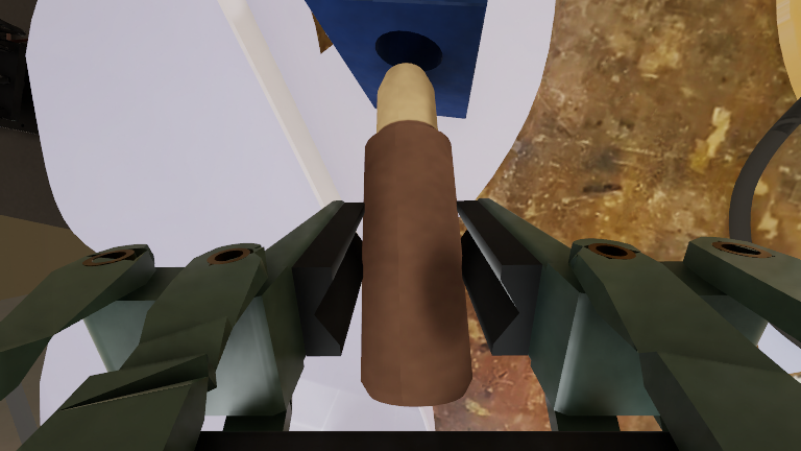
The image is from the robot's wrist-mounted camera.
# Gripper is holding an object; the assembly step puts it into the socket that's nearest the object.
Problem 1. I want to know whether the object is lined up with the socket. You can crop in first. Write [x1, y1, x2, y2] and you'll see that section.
[190, 0, 600, 410]
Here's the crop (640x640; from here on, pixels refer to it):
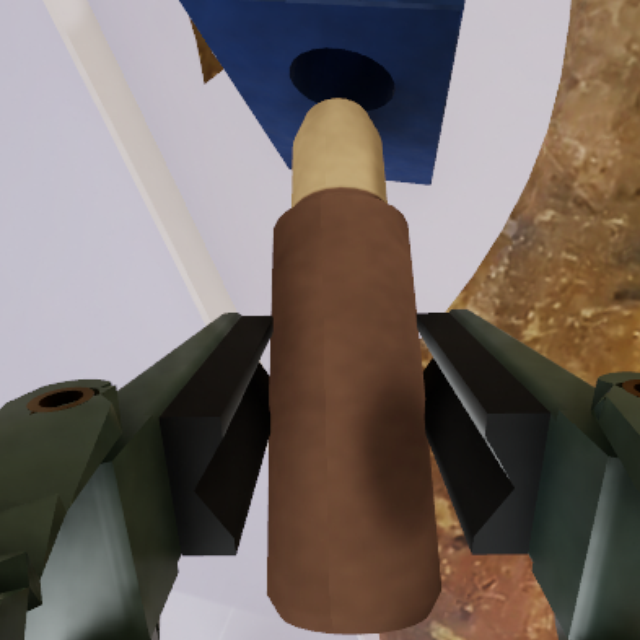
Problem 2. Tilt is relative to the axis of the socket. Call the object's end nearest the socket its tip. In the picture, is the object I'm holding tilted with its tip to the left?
Yes
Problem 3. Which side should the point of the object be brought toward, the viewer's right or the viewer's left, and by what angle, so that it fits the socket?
The viewer's right, 10°
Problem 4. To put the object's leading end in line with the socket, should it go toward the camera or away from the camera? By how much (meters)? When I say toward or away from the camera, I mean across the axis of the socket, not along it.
Toward, 0.0036 m
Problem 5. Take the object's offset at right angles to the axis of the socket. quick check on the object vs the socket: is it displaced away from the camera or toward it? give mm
away from the camera, 3.6 mm
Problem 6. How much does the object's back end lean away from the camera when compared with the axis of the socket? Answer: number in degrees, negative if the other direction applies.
-20
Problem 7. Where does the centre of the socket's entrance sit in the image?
(341, 83)
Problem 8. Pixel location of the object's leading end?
(336, 122)
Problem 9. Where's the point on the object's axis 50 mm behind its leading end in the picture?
(342, 290)
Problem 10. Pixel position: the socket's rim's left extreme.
(288, 72)
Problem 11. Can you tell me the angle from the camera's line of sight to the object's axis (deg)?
47°
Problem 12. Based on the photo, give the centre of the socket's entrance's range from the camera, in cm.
13.6 cm
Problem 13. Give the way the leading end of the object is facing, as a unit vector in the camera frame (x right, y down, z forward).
[-0.03, -0.96, 0.27]
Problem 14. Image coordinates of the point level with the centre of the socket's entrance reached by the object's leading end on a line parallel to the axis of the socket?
(341, 91)
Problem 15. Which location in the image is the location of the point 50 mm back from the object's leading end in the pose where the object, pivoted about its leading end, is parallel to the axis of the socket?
(306, 302)
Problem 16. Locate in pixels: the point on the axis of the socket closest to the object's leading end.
(336, 116)
